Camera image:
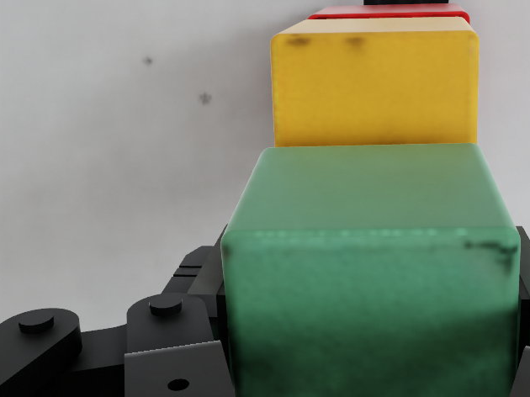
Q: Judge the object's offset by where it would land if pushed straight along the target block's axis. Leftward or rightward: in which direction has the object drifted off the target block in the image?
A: Rightward
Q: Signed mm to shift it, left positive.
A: 5 mm
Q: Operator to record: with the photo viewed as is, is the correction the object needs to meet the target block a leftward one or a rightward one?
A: Leftward
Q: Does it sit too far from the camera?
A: Yes.
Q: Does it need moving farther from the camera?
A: No.
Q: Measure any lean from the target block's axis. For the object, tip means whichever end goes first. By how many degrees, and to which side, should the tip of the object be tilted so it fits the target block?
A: 4° to the right
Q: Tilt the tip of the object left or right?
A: Right
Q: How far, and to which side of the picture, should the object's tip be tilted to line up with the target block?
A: 4° to the right
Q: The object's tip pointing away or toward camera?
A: toward
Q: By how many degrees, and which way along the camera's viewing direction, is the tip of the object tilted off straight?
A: 3° toward the camera
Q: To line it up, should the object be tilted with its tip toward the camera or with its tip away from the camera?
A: Tilt it 3° with its tip away from the camera.
